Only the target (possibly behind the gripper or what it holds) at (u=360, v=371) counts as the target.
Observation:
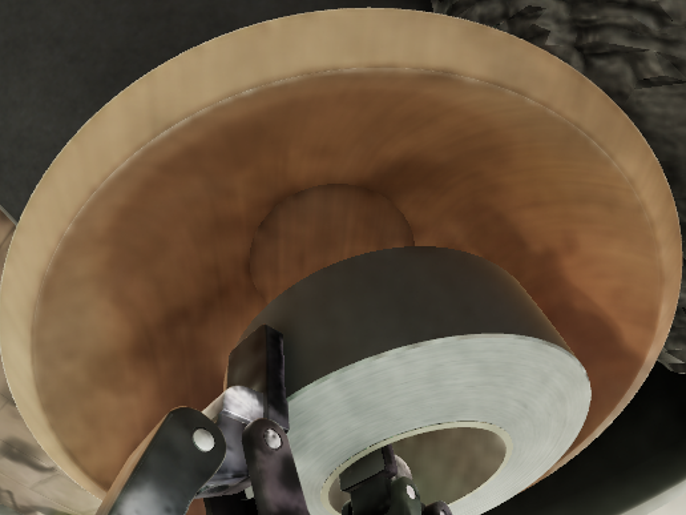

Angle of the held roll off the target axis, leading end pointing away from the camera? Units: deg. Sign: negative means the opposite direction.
+1
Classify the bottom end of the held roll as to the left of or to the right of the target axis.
right
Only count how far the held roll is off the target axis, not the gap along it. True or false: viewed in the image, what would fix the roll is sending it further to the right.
False
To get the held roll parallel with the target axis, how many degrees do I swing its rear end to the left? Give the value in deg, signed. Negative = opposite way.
+1
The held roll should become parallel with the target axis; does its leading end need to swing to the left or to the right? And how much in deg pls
right, 1 degree
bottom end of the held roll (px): (391, 392)
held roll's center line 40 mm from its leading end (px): (414, 464)
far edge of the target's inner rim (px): (391, 475)
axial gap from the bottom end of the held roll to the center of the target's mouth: 18 mm
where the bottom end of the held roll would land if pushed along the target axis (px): (383, 365)
